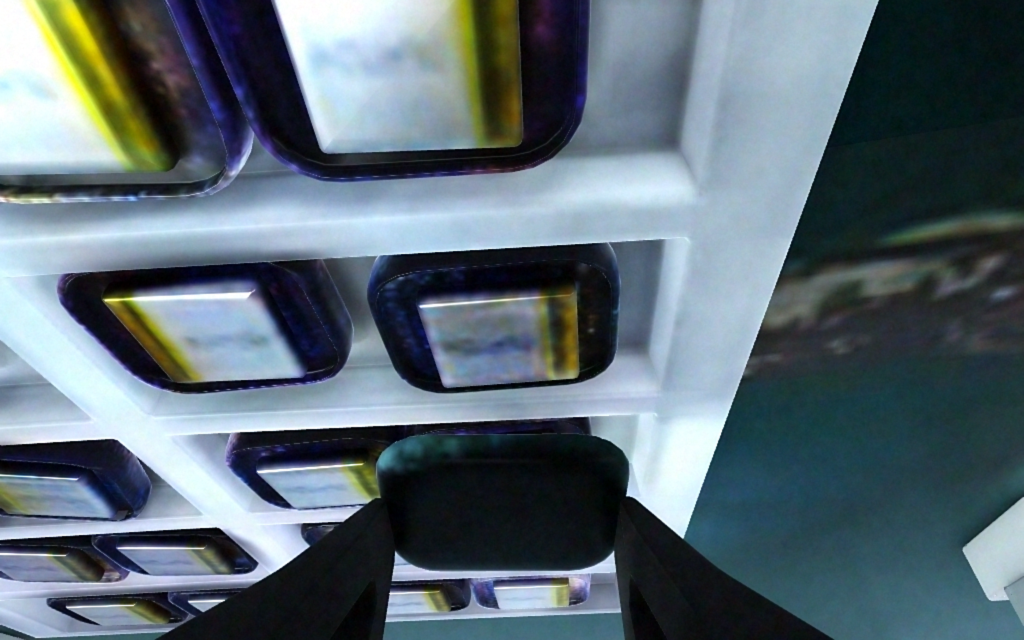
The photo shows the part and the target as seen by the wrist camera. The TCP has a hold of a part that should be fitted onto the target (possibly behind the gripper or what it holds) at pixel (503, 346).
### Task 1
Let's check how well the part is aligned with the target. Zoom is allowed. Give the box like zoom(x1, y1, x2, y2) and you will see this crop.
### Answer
zoom(320, 210, 710, 600)
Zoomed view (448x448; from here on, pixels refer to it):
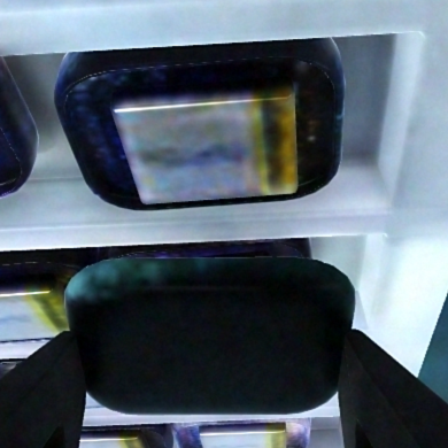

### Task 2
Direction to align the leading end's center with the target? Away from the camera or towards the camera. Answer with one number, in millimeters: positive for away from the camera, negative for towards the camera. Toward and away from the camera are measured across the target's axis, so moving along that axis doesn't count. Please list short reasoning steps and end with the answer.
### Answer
Leading end at (211, 338), target at (210, 157)
Gap along the axis ≈ 23.3 mm
Pushed straight on, it lands at (210, 221)
Its miss has a component of 63.7 px away from the camera
Scale that way ≈ 3.32 px/mm
Offset = 63.7 / 3.32 = 19.2 mm
Final answer: -19.2

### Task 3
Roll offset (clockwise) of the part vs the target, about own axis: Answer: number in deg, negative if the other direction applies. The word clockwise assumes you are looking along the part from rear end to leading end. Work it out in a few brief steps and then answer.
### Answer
Across its leading end, its midline runs from (72, 338) to (349, 337)
Matched to the target, that would run from (75, 347) to (350, 328)
So it's rolled about 6° clockwise
Final answer: 6

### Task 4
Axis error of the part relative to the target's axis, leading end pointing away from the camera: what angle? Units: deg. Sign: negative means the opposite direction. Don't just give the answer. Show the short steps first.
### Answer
Leading end at (211, 338)
10 mm back along its center line: (210, 391)
If it were straight, that would be at (211, 398)
The difference has a component of 5.3 px towards the camera
At about 2.37 px/mm, that's 5.3 / 2.37 = 2.2 mm
Its rear end leans asin(2.2 / 10) = 13° that way, so its leading end points away from the camera
Final answer: 13

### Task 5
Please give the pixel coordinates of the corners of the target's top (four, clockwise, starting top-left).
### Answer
(107, 110), (295, 94), (299, 196), (140, 208)

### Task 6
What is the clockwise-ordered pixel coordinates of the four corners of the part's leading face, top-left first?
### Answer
(55, 257), (362, 255), (339, 404), (87, 405)

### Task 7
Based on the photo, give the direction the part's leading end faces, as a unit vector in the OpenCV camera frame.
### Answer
[0.00, -0.58, 0.82]

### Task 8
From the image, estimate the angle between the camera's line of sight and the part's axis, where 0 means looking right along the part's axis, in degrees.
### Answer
53

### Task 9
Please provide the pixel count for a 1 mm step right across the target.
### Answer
5.9
